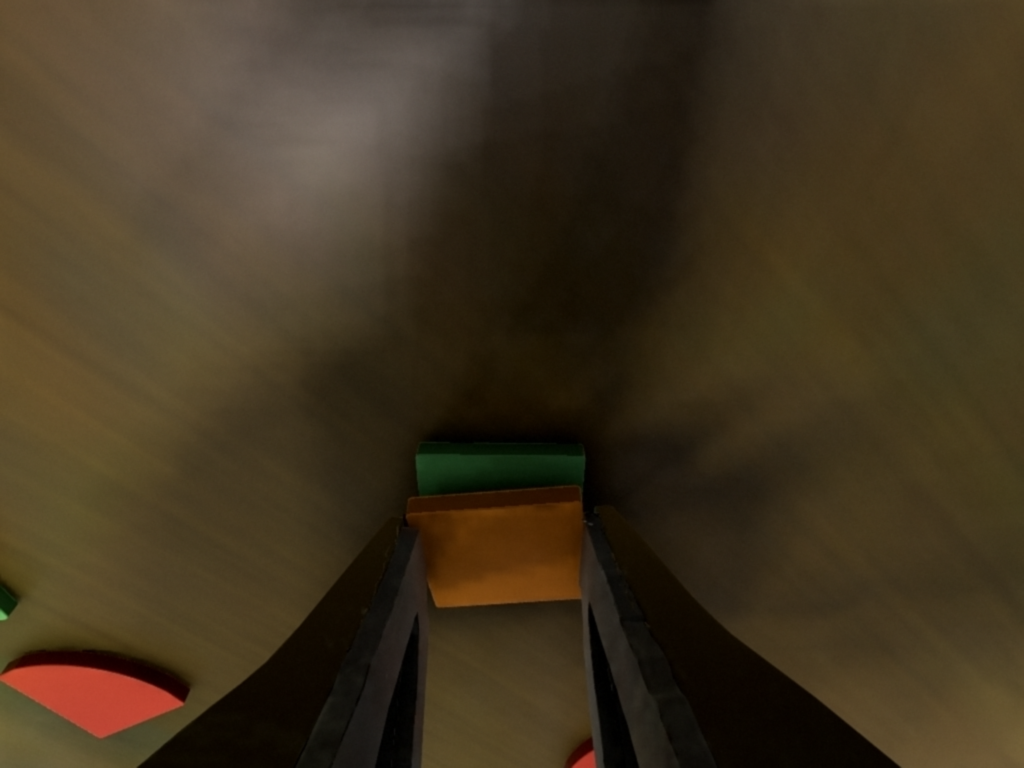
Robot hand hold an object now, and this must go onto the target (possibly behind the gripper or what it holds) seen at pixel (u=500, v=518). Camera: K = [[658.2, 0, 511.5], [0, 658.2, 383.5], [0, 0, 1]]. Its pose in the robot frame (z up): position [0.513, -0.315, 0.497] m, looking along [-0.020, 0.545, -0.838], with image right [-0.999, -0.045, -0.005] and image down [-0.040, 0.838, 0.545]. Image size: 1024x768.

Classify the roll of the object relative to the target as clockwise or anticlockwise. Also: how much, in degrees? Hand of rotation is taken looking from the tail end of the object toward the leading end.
6 degrees anticlockwise
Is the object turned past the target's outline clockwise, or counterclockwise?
counterclockwise
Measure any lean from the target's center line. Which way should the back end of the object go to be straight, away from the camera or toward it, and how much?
Toward the camera, 8 degrees.
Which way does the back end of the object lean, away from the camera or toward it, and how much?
Away from the camera, 8 degrees.
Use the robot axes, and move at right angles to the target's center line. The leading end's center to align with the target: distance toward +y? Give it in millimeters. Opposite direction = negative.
-3
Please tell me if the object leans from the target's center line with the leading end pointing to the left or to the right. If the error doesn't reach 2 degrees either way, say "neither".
neither
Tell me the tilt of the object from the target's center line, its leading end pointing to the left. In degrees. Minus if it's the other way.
1
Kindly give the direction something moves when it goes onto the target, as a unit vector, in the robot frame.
[0.00, 0.00, -1.00]
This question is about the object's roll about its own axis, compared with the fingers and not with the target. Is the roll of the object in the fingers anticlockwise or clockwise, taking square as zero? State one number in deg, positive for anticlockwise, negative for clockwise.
5
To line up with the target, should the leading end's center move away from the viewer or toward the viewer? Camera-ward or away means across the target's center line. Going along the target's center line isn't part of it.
toward
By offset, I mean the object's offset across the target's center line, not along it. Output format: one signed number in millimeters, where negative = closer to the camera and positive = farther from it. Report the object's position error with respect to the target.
3
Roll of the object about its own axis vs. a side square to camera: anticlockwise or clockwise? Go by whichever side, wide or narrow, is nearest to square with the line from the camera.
anticlockwise
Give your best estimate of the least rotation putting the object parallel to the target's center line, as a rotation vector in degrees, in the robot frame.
[8, 1, 0]
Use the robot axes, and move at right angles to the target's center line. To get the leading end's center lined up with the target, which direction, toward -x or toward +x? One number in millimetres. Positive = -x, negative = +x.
0
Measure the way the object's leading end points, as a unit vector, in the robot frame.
[0.02, -0.14, -0.99]
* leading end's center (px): (502, 541)
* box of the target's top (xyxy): [414, 455, 586, 573]
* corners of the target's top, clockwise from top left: (414, 455), (586, 456), (576, 573), (425, 572)
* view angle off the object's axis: 55 degrees
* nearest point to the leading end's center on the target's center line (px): (500, 529)
